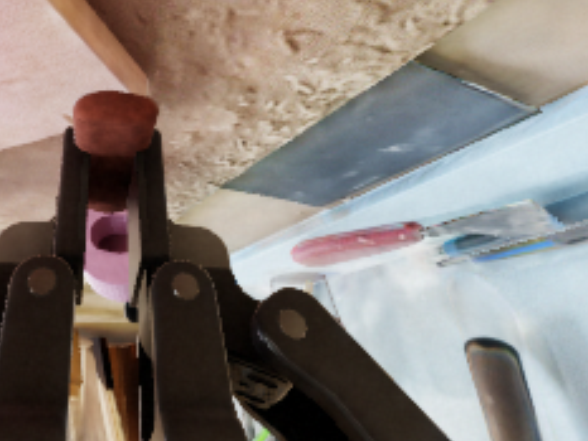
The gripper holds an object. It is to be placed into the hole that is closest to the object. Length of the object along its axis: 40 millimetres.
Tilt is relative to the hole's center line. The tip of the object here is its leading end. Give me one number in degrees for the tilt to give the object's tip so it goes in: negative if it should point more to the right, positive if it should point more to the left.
-10°
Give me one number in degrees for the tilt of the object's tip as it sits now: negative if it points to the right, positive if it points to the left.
+10°
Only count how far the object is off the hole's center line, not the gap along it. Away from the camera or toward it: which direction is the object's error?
Toward the camera.
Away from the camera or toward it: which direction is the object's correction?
Away from the camera.
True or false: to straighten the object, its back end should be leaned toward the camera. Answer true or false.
true
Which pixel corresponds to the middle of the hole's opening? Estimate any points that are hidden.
(119,233)
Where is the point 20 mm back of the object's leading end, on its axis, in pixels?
(110,156)
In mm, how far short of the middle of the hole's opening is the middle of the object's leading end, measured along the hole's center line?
Unclear at this size: probably 42 to 62 mm. A closer look would help.
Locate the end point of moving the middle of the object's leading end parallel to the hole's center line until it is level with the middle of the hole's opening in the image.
(119,254)
